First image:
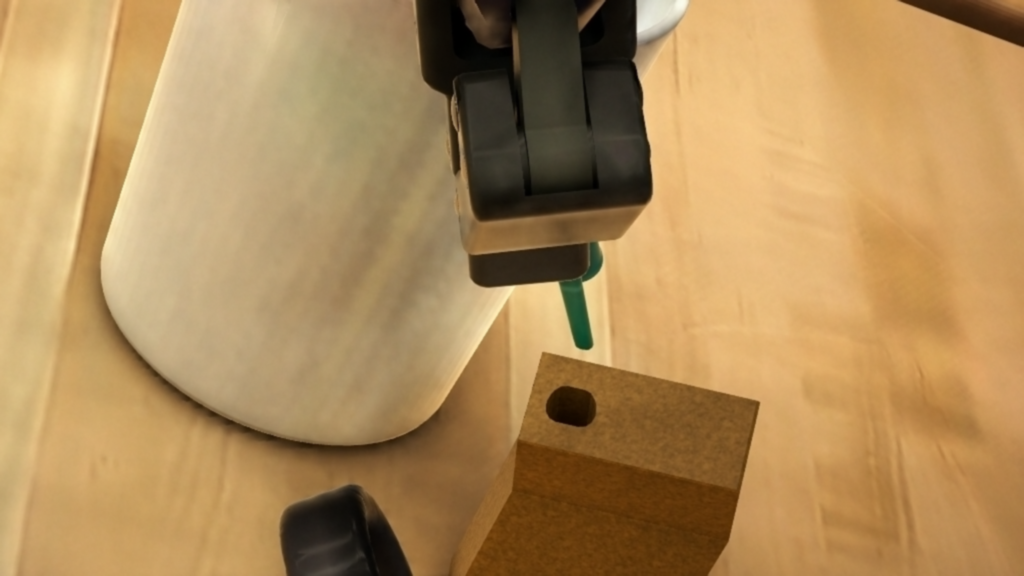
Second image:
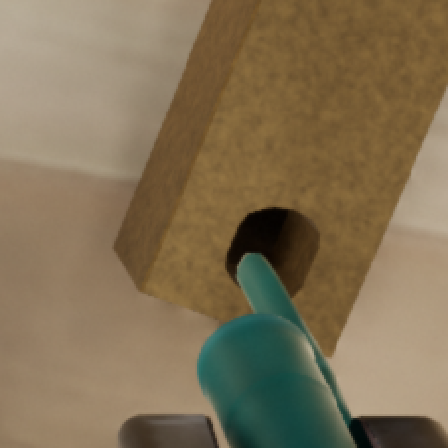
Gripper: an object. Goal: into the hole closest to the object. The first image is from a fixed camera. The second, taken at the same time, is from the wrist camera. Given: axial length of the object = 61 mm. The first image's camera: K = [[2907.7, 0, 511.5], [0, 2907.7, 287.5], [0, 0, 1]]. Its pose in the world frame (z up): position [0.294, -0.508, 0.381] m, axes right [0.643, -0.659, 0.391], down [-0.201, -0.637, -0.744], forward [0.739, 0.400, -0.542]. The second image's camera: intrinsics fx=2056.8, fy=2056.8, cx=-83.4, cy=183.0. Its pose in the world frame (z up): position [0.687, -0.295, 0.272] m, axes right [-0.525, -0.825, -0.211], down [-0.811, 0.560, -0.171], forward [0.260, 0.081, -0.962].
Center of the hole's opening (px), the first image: (571, 406)
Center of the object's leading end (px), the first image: (585, 347)
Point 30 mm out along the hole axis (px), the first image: (583, 319)
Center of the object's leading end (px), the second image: (249, 263)
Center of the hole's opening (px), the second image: (271, 253)
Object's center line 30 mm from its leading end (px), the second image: (325, 421)
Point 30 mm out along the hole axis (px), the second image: (346, 339)
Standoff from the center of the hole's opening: 12.8 mm
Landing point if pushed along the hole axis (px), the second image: (222, 231)
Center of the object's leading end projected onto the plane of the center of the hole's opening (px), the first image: (580, 383)
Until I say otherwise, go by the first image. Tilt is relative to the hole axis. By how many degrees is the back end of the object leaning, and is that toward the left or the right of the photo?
10°, toward the left.
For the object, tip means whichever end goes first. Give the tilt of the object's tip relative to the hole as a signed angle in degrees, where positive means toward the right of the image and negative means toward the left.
+10°
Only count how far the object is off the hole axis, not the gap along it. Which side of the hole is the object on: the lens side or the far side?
the far side
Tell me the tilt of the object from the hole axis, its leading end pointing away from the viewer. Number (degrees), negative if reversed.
+3
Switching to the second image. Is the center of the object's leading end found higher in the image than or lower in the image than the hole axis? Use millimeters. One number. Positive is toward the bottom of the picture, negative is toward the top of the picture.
-2.4
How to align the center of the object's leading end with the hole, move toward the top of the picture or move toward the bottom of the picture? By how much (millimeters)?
Down, 2.4 mm
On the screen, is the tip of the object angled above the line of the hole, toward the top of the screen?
Yes
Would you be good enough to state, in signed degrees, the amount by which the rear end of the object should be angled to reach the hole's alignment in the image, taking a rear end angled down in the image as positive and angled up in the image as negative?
-11°
